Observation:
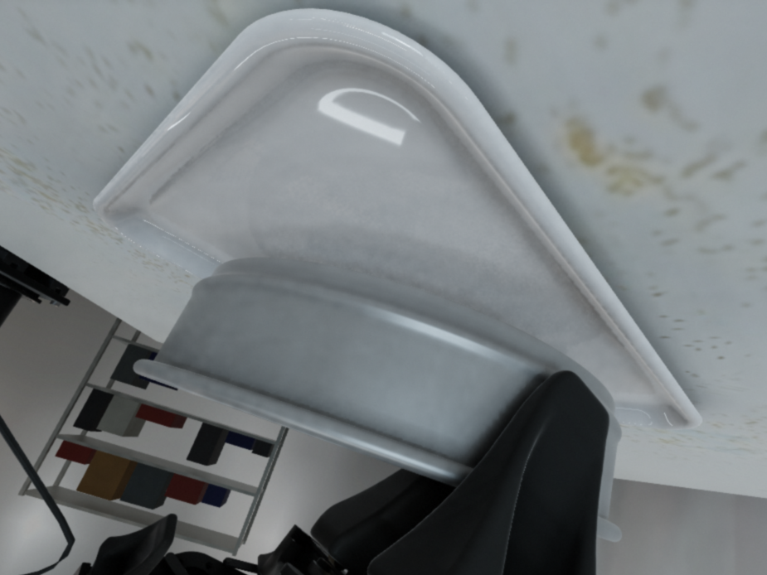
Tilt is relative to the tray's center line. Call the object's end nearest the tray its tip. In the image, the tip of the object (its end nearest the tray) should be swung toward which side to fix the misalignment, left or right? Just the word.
left
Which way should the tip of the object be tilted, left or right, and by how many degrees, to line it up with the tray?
Left, 2 degrees
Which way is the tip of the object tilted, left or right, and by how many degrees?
Right, 2 degrees
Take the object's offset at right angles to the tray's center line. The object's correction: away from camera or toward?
Toward the camera.
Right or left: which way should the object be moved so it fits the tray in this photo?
right
